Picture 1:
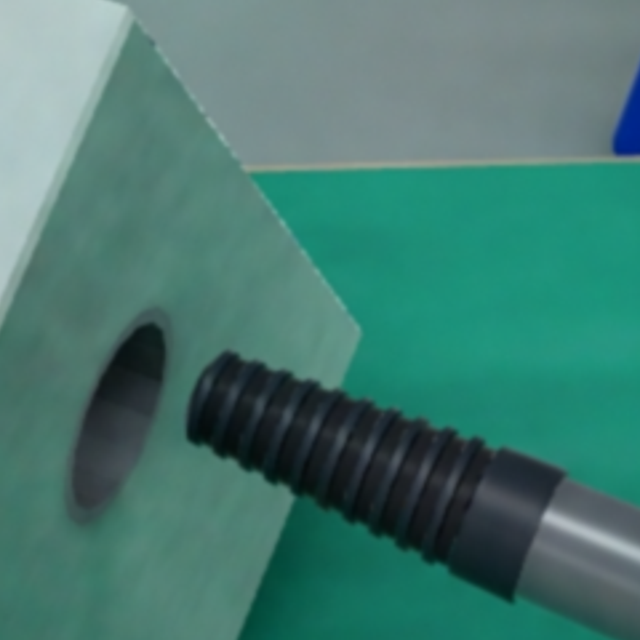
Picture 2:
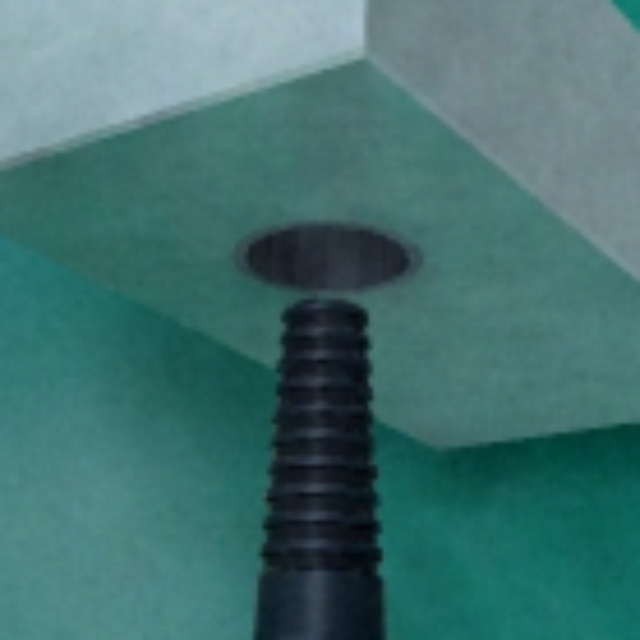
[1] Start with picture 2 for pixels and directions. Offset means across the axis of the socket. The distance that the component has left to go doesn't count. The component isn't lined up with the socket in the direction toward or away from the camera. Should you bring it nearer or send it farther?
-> Farther
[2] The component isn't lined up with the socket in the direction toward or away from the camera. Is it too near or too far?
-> Too near
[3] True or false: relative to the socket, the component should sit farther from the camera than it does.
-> True
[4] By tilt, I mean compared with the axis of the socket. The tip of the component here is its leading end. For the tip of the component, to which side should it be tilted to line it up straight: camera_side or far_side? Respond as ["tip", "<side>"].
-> ["tip", "far_side"]
